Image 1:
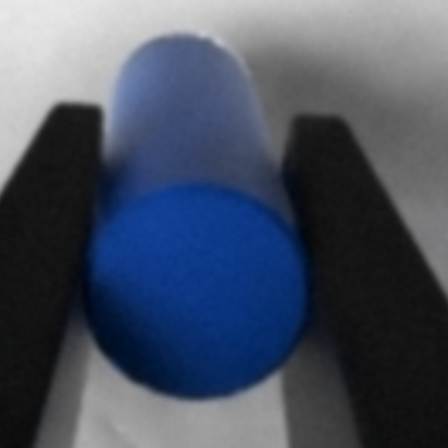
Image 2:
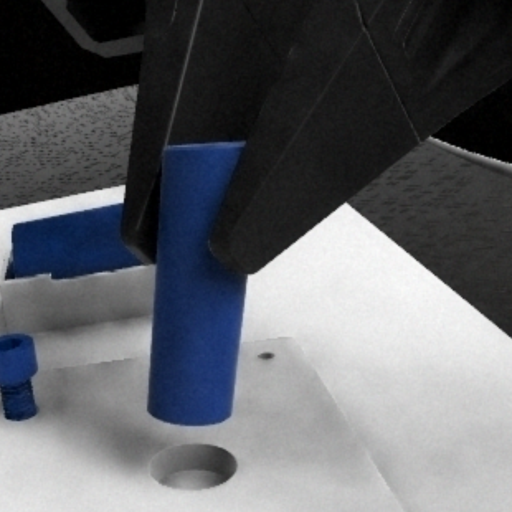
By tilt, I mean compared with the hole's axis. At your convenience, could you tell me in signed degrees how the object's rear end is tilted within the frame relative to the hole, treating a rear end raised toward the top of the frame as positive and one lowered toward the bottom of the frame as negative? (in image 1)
-12°
